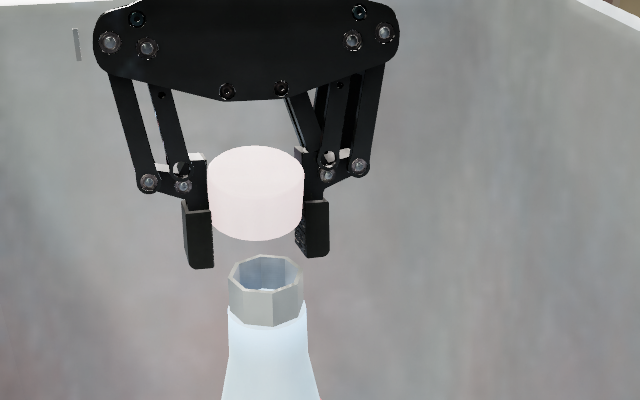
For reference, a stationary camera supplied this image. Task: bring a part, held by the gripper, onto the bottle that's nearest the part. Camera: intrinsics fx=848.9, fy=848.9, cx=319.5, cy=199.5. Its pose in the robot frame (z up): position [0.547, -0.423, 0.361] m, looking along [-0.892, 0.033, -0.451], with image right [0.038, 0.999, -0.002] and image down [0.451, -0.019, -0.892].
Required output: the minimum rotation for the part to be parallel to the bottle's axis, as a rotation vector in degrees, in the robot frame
[3, -8, 0]
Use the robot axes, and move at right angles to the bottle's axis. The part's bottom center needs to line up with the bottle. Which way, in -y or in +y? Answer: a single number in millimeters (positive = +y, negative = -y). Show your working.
Move right ≈ 2.7 mm, along [-0.04, 1.00, 0.00]
Move away from the camera ≈ -3.4 mm, along [-1.00, -0.04, 0.00]
y: 2.7 × 1.0 + -3.4 × -0.04 = 2.8 mm
Answer: +2.8
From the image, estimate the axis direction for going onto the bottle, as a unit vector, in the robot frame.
[0.00, 0.00, -1.00]
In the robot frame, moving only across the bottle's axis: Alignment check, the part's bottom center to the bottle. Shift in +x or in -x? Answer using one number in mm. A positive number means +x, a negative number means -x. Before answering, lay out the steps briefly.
Move right ≈ 2.7 mm, along [-0.04, 1.00, 0.00]
Move away from the camera ≈ -3.4 mm, along [-1.00, -0.04, 0.00]
x: 2.7 × -0.04 + -3.4 × -1.0 = 3.3 mm
Answer: +3.3
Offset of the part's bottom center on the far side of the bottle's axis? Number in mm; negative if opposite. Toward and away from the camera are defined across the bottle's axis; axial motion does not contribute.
+3.4
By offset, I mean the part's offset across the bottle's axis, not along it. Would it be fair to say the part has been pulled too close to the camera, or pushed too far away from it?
pushed
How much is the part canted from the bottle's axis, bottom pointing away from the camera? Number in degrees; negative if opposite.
+9
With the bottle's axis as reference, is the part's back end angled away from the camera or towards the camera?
Towards
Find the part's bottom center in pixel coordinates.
(255, 211)
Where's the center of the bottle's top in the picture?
(265, 273)
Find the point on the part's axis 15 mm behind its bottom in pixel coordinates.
(255, 172)
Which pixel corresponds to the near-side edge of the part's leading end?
(255, 241)
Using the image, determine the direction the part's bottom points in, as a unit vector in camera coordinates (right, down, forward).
[-0.06, 0.82, 0.58]
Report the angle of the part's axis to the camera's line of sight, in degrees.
54°
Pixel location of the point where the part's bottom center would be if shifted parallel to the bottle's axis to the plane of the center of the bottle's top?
(257, 267)
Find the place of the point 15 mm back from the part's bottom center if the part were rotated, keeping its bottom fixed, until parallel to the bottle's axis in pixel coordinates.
(253, 168)
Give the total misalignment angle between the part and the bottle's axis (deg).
9°
